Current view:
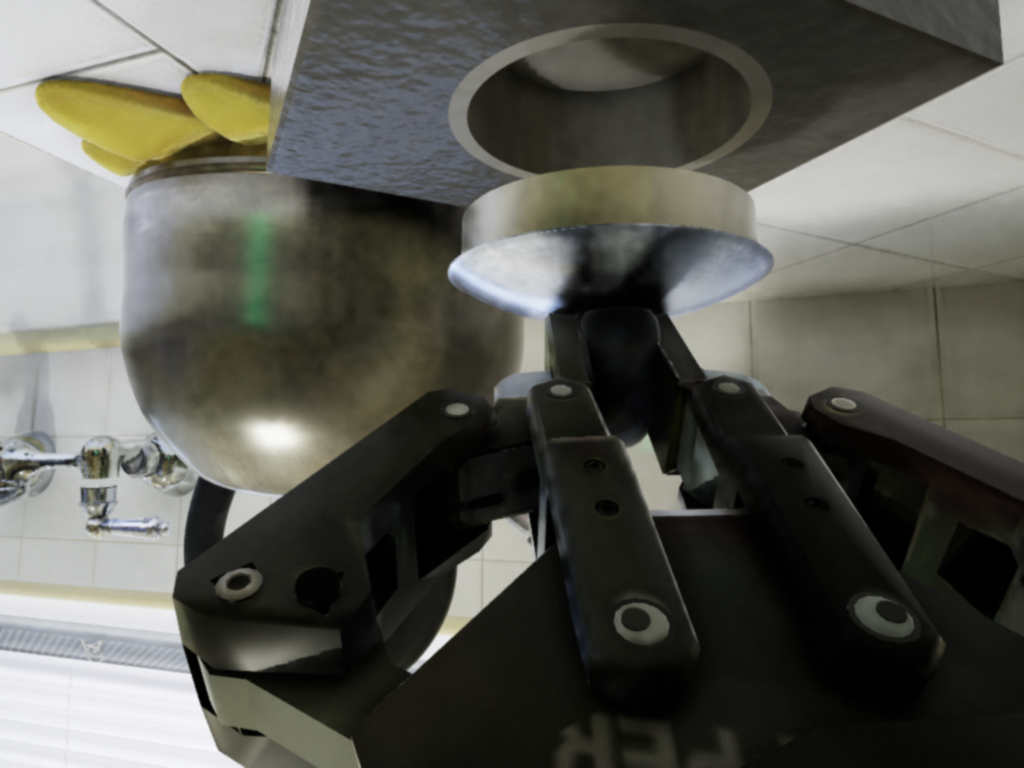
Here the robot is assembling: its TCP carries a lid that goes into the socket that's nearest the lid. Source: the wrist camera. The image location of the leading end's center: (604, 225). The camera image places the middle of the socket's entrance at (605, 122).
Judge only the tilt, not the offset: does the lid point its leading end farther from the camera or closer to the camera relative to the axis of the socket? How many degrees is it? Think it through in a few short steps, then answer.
Leading end at (604, 225)
30 mm back along its center line: (606, 349)
If it were straight, that would be at (605, 349)
The difference has a component of 0.4 px farther from the camera
At about 0.76 px/mm, that's 0.4 / 0.76 = 0.5 mm
Its tail end leans asin(0.5 / 30) = 1° that way, so its leading end points closer to the camera
Answer: 1 deg closer

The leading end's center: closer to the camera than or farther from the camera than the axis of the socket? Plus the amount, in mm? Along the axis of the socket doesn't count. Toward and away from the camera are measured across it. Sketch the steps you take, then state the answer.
Leading end at (604, 225), socket at (605, 122)
Gap along the axis ≈ 36.6 mm
Pushed straight in, it lands at (604, 81)
Its miss has a component of 41.4 px closer to the camera
Scale that way ≈ 2.0 px/mm
Offset = 41.4 / 2.0 = 20.7 mm
Answer: 20.7 mm closer

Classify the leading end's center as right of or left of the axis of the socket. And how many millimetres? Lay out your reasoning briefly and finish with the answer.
Leading end at (604, 225), socket at (605, 122)
Gap along the axis ≈ 36.6 mm
Pushed straight in, it lands at (604, 81)
Its miss has a component of 1.1 px left
Scale that way ≈ 3.89 px/mm
Offset = 1.1 / 3.89 = 0.3 mm
Answer: 0.3 mm left

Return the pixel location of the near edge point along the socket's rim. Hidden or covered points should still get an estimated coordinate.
(605, 38)

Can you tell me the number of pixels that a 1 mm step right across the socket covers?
3.7

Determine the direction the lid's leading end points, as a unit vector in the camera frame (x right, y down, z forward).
[0.00, -0.99, 0.11]

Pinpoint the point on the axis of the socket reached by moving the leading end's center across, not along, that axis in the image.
(606, 252)
